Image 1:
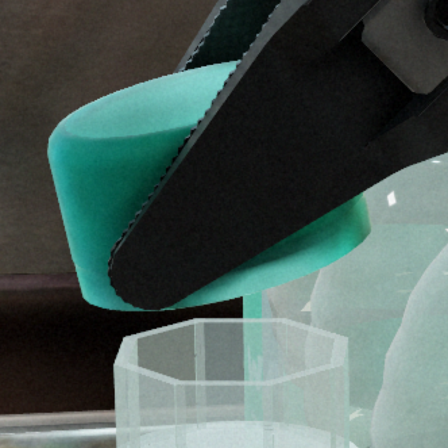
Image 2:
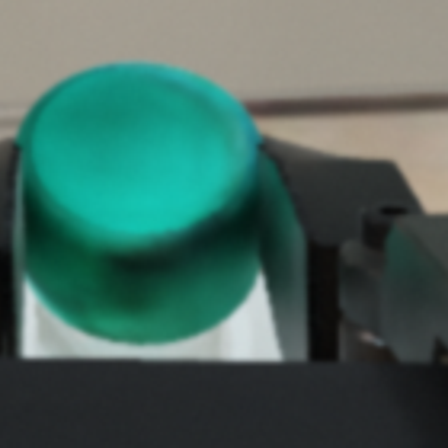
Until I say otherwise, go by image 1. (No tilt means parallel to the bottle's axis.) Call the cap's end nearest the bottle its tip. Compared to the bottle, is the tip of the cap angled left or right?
Right.
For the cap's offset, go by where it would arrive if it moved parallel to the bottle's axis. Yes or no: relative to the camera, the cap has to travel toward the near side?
Yes
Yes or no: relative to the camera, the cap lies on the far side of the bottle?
Yes
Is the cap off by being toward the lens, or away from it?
Away from the lens, 0.9 mm.
